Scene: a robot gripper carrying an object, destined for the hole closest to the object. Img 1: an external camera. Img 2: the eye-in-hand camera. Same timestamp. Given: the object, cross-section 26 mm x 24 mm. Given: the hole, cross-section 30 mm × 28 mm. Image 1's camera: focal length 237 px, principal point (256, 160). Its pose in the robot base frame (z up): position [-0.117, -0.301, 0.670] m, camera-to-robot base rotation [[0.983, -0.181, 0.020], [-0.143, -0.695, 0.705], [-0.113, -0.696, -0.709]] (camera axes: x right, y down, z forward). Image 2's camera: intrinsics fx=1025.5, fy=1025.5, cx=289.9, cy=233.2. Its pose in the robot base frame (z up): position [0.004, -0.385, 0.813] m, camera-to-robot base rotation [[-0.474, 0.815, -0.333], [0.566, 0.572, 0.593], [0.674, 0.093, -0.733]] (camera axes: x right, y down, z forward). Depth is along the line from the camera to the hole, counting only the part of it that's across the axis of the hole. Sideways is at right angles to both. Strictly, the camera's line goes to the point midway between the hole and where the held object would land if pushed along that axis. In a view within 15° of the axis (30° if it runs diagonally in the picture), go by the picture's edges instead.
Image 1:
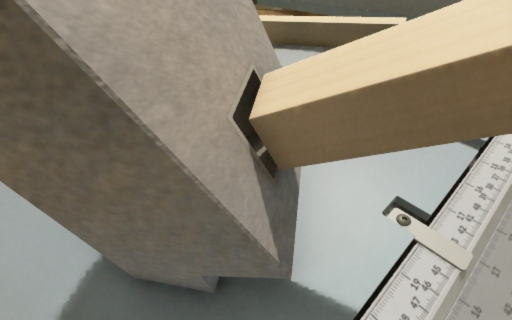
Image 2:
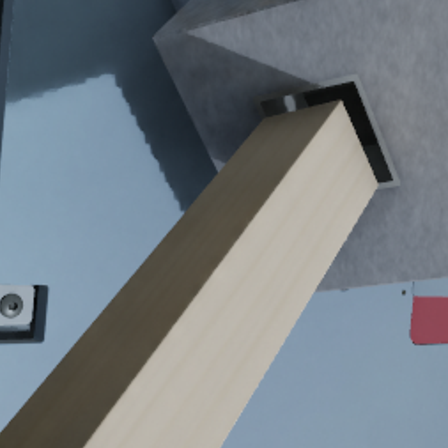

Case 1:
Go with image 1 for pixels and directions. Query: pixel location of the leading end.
(271, 121)
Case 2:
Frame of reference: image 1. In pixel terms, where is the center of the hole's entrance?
(263, 122)
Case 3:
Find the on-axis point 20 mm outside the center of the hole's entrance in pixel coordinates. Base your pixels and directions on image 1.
(319, 105)
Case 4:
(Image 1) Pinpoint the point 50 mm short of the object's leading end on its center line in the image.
(443, 76)
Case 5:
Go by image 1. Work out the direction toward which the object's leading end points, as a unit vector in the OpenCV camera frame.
[-0.87, 0.16, 0.46]
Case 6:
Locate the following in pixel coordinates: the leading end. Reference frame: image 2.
(321, 151)
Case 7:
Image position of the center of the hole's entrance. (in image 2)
(326, 141)
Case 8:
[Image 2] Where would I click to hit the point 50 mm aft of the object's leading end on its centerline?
(243, 260)
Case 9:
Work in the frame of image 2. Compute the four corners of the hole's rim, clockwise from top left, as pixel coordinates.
(259, 101), (354, 80), (393, 180), (301, 196)
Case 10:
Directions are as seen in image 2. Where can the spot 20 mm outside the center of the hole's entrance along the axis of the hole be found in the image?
(300, 181)
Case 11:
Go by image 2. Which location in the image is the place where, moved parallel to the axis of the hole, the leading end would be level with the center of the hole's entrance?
(323, 147)
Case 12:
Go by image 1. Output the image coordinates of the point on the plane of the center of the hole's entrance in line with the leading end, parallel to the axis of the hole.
(266, 123)
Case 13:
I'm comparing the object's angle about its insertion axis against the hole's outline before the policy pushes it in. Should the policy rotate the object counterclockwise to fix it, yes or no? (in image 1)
No.
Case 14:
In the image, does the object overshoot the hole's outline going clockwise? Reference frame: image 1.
No.
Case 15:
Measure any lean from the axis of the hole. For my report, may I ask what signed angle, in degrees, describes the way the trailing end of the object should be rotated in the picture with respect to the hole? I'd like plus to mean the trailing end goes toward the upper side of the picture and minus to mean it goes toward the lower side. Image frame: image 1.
+2°
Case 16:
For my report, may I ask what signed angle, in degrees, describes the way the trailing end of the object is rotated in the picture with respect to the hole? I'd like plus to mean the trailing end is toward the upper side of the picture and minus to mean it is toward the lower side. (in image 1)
-2°
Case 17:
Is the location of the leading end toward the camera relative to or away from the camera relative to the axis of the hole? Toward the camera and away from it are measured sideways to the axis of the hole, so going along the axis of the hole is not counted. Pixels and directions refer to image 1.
away
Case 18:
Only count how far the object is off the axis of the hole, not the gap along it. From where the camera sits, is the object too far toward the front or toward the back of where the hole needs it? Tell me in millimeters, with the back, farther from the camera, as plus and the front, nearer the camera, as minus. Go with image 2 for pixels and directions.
+2 mm
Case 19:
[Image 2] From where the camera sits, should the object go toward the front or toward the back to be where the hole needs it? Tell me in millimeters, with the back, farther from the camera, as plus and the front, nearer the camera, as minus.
-2 mm
